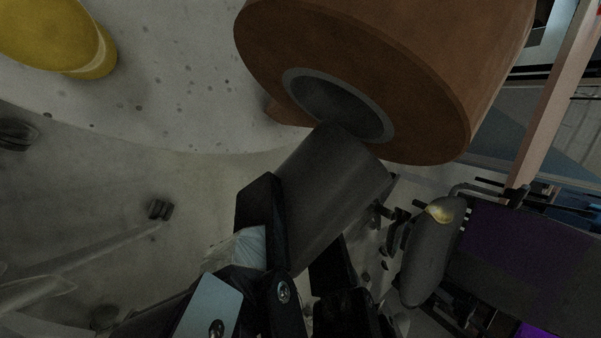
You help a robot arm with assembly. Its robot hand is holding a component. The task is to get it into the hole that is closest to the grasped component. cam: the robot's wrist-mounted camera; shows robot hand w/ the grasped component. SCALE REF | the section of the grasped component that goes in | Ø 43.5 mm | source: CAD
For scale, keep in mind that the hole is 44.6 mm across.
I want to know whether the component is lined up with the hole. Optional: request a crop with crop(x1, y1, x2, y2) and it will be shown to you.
crop(270, 40, 550, 320)
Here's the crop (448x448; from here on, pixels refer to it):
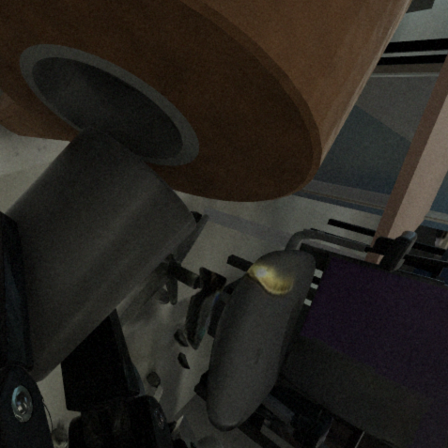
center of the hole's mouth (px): (103, 115)
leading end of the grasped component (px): (137, 177)
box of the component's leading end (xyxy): [84, 125, 197, 227]
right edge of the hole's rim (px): (178, 154)
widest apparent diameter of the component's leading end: 149 px
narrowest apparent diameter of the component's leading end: 27 px
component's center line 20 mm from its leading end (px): (90, 225)
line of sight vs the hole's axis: 70 deg
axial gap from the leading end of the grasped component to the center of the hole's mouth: 8 mm
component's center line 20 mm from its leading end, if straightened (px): (104, 235)
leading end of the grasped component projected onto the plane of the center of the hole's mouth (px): (149, 154)
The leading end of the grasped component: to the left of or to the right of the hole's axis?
right
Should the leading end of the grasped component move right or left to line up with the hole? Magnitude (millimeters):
left, 17 mm
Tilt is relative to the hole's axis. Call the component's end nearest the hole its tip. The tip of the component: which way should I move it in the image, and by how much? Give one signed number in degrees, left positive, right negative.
14°
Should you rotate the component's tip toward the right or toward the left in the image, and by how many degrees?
Toward the left, 14°
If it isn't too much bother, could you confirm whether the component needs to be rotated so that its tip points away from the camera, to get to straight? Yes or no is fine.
Yes
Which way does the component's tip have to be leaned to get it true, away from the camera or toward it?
Away
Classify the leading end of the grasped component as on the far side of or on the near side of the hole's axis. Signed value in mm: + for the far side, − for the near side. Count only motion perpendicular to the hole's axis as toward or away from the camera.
+11
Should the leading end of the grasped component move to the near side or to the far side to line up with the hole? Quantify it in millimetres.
near side, 11 mm
